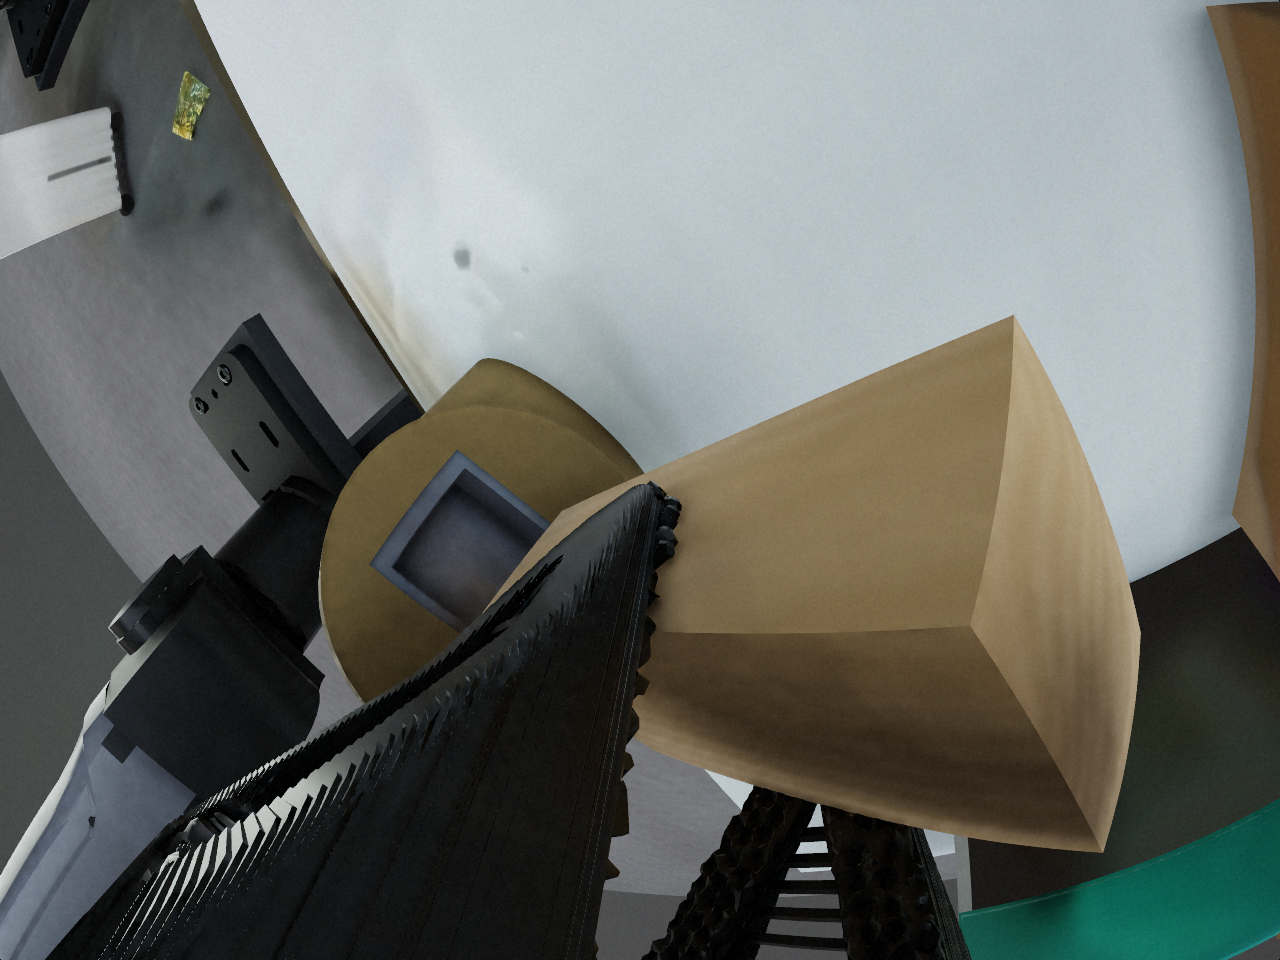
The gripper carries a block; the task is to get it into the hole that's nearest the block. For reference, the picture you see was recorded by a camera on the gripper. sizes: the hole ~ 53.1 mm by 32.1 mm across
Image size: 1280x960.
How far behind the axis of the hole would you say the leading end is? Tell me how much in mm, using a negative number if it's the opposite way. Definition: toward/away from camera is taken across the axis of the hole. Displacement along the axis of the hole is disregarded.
+10.1

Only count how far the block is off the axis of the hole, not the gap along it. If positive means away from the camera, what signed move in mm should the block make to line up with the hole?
-10.1 mm

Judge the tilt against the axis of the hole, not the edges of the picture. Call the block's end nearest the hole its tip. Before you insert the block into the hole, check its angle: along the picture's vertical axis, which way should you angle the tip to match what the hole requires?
Down

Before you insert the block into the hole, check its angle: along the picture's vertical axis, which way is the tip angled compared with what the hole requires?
Up

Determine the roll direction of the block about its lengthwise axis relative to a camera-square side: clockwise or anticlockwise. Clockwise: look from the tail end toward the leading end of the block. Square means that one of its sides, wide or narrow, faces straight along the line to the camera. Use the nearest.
clockwise

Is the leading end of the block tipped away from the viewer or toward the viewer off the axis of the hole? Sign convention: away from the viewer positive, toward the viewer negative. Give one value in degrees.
+5

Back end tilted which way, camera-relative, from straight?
Toward the camera.

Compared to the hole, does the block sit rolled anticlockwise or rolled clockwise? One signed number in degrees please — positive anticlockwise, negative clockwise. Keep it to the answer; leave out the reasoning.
-4

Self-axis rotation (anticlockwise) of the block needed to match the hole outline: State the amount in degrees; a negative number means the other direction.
+4

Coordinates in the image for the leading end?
[607, 636]

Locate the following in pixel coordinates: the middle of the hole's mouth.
[514, 580]

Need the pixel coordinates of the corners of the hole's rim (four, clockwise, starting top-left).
[464, 466], [621, 589], [567, 691], [389, 567]

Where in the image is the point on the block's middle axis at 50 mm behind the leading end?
[762, 644]

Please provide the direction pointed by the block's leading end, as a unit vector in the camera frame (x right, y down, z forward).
[-0.50, 0.21, 0.84]

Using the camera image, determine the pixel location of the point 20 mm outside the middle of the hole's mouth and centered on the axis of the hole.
[547, 567]

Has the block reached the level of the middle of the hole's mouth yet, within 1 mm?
no

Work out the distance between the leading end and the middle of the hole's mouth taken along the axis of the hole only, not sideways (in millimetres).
20.5 mm

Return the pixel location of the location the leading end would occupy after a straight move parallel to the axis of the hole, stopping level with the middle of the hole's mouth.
[566, 641]

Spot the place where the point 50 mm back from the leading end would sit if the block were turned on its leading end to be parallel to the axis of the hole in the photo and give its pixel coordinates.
[776, 612]
